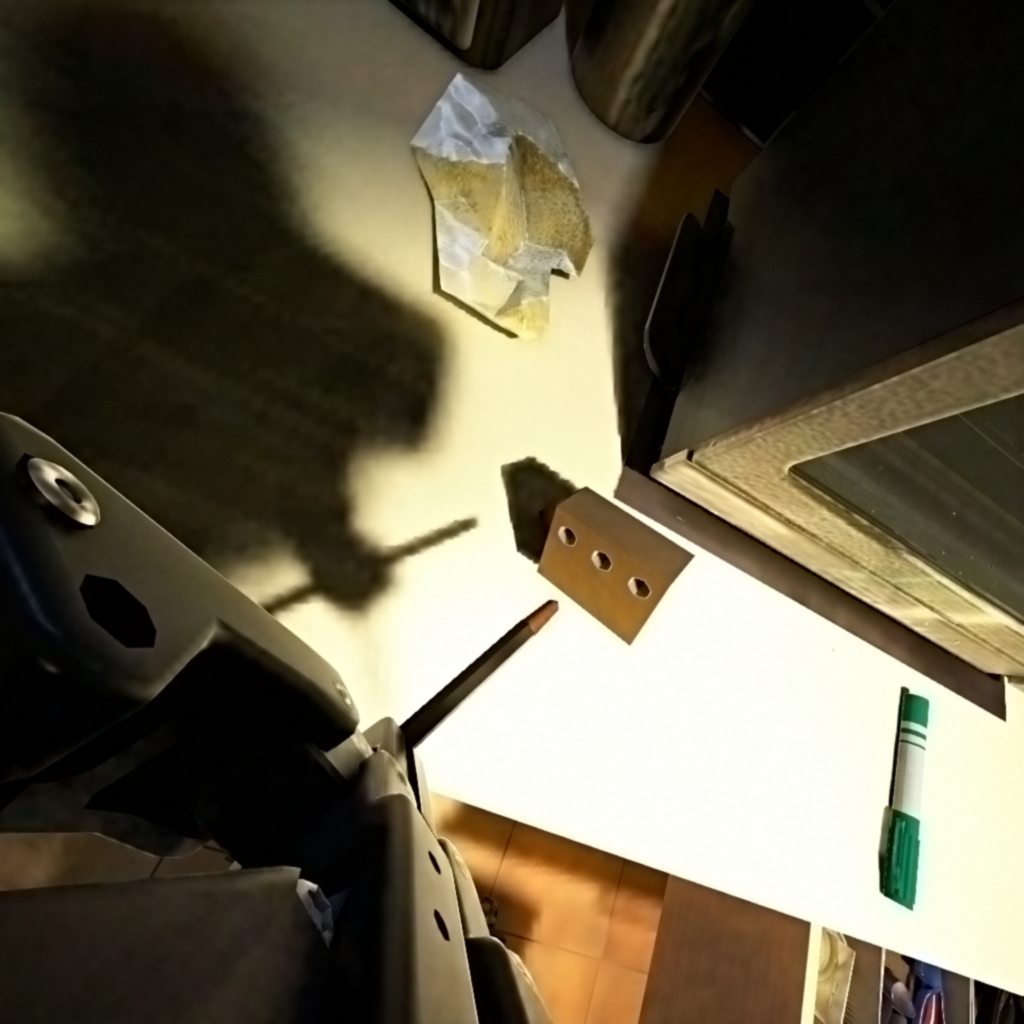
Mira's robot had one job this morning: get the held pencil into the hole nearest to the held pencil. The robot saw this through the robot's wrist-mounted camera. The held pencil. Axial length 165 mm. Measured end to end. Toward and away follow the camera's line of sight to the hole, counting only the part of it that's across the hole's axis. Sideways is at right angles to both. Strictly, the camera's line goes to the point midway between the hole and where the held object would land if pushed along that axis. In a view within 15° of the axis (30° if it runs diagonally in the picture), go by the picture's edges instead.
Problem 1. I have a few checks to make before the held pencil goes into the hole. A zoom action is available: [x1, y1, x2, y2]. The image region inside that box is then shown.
[460, 510, 640, 690]
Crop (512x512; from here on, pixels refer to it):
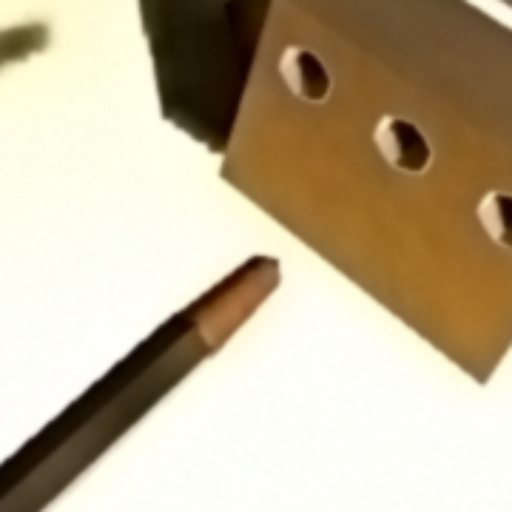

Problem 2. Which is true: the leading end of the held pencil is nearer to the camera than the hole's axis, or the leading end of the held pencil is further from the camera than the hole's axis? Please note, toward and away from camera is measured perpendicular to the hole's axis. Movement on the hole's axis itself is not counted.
Nearer

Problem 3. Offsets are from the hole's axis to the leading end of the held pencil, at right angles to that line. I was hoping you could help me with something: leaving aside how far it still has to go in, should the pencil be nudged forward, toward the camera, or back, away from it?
back

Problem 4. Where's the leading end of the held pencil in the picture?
(279, 258)

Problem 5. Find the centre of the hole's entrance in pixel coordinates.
(402, 144)

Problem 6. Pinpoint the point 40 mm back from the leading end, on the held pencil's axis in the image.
(62, 454)

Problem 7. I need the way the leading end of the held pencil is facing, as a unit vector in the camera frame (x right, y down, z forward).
[0.68, -0.42, 0.60]

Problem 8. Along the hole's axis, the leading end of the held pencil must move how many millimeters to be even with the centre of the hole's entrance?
34.6 mm

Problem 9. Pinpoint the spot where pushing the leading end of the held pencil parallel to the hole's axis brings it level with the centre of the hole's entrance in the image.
(417, 132)

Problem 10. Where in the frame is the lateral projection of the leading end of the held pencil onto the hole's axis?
(265, 269)
